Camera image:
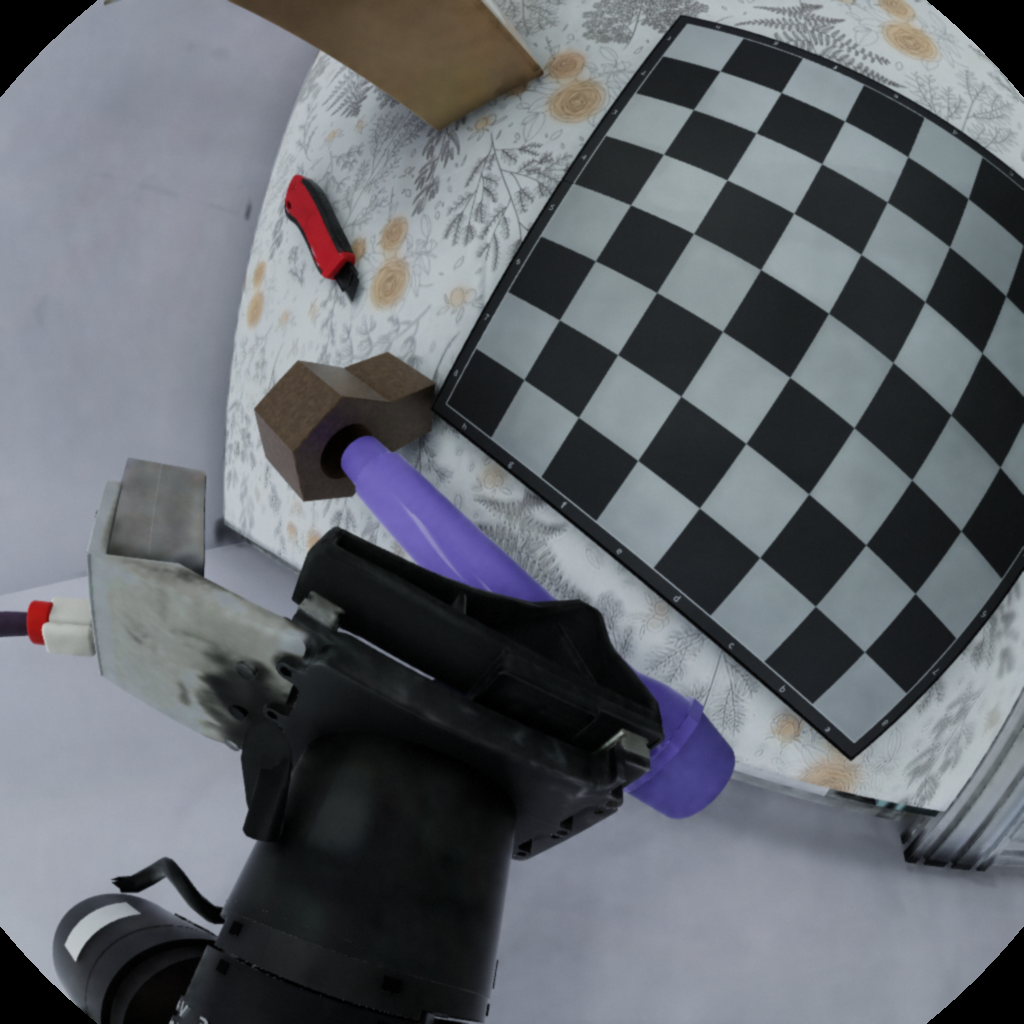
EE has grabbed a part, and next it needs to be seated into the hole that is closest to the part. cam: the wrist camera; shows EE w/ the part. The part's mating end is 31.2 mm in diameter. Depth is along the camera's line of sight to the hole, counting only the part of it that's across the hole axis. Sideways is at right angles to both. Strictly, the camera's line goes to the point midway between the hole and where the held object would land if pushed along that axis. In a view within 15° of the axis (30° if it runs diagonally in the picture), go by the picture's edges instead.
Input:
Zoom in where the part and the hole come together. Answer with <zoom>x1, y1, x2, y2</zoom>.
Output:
<zoom>300, 370, 560, 630</zoom>
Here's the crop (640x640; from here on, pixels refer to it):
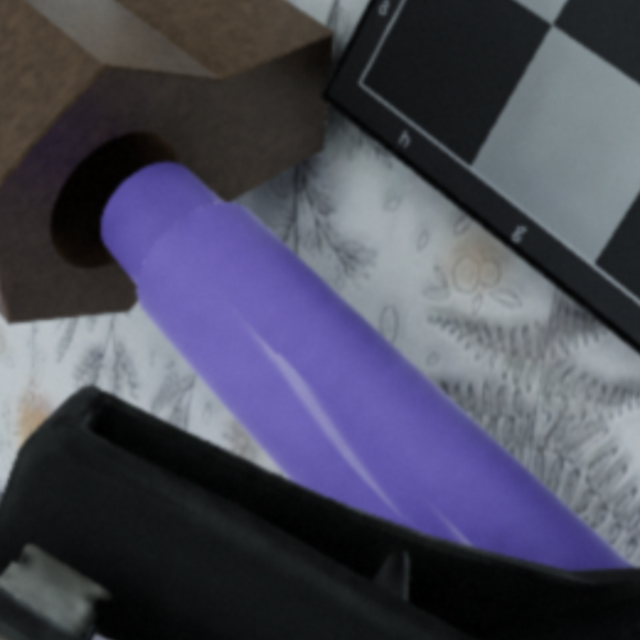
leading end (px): [146, 207]
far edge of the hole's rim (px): [152, 233]

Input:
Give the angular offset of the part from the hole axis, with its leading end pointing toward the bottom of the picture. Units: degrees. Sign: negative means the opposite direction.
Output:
-3.8

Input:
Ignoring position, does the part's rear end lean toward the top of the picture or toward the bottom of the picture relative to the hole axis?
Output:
down
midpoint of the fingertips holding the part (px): [601, 634]
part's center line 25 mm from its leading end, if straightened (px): [215, 269]
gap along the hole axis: 7.1 mm
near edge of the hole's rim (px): [77, 165]
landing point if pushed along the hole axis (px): [128, 190]
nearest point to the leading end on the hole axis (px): [134, 218]
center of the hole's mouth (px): [116, 201]
